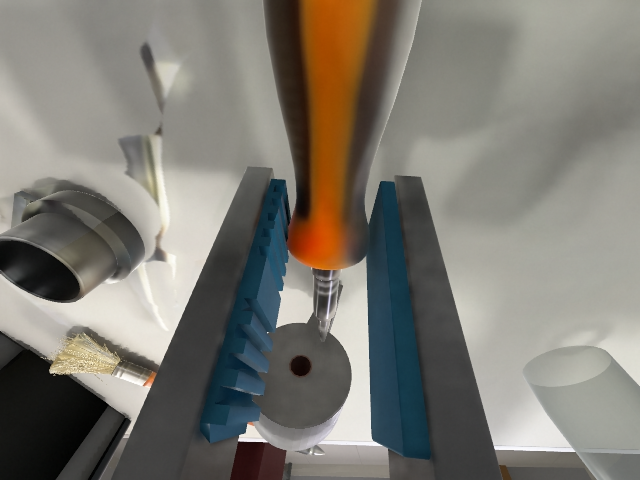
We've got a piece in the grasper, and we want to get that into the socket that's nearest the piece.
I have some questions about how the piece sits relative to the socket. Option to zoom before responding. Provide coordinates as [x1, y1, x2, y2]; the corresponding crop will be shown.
[250, 290, 390, 430]
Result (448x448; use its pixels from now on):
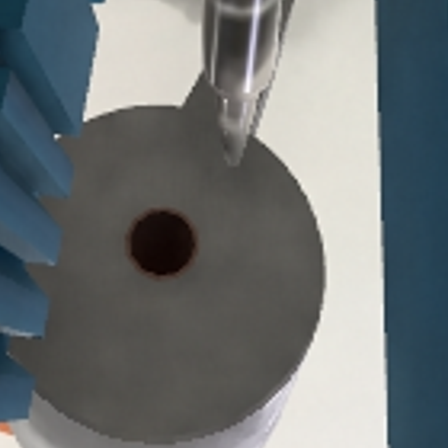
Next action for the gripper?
Tilt the piece's back end 6 degrees to the right, pivoting on its leading end. Move the piece 6.2 mm to the left and 8.6 mm toward the viewer. Then slide it straight in.
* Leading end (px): (233, 160)
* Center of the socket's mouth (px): (162, 242)
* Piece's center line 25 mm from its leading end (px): (240, 14)
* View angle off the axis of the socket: 29 degrees
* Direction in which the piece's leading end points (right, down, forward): [-0.02, 0.82, 0.56]
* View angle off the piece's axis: 33 degrees
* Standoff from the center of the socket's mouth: 5.6 mm
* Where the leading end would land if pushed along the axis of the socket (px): (226, 187)
